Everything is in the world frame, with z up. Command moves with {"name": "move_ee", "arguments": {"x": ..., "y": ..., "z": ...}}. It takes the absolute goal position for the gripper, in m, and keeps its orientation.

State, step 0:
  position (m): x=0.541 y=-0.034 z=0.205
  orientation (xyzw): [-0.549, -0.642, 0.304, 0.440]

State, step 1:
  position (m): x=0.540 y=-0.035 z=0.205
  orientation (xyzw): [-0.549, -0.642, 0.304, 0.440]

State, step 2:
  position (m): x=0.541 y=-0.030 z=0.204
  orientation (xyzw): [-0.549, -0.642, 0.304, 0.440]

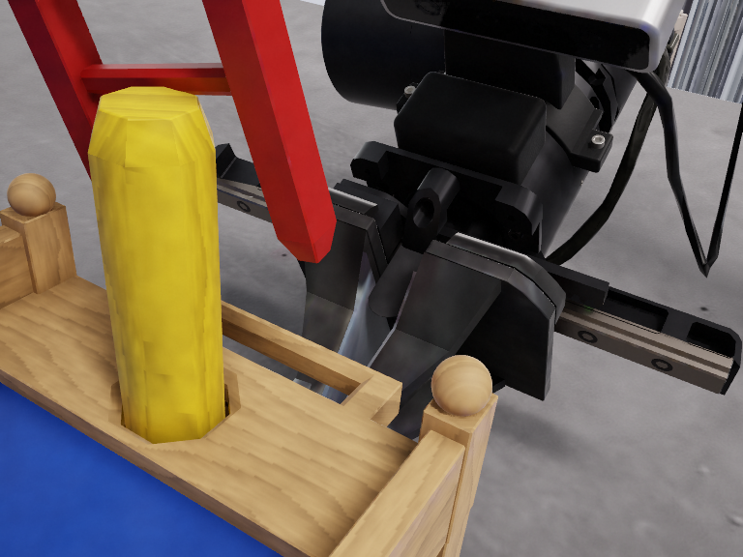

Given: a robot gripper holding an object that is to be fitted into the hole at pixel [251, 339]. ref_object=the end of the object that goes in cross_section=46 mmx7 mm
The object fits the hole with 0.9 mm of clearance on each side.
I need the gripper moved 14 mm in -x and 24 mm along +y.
{"name": "move_ee", "arguments": {"x": 0.527, "y": -0.006, "z": 0.204}}
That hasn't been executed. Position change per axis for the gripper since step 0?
x=0.000 y=0.004 z=-0.001
